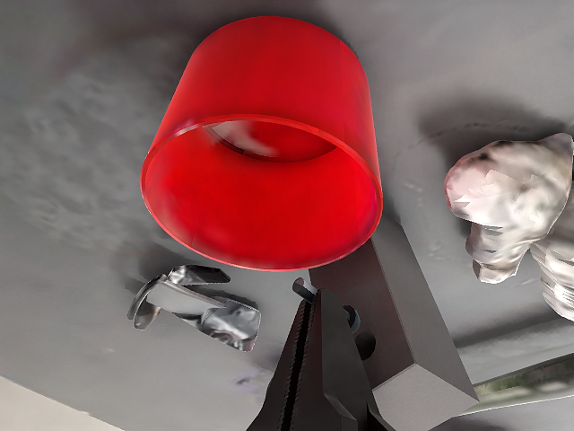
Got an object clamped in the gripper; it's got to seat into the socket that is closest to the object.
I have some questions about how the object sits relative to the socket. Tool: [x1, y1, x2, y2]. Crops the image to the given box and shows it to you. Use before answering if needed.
[280, 240, 430, 390]
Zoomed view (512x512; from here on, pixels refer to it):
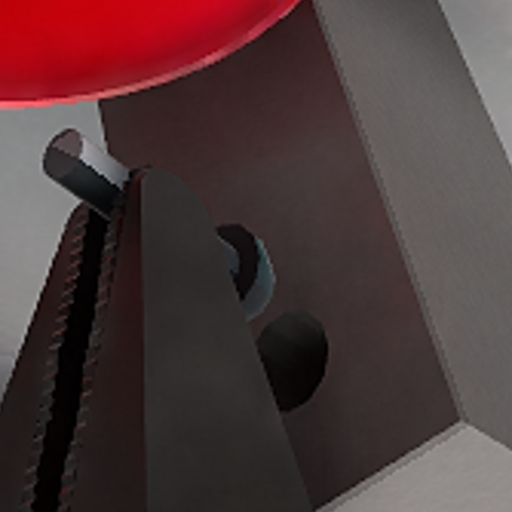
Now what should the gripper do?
Swing the object's rear end 3.9° down in the image, pivoting on its leading end. Move the object 3.1 mm down in the image. Then slide it straight in.
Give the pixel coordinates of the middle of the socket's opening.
(287, 361)
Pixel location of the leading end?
(251, 291)
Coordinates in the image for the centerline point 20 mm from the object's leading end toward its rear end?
(76, 162)
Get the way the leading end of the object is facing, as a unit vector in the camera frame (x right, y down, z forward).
[0.68, 0.56, 0.48]
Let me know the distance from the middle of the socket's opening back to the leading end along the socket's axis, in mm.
6.8 mm
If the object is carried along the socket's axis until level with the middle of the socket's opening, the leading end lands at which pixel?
(308, 326)
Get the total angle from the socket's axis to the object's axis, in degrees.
4.0°
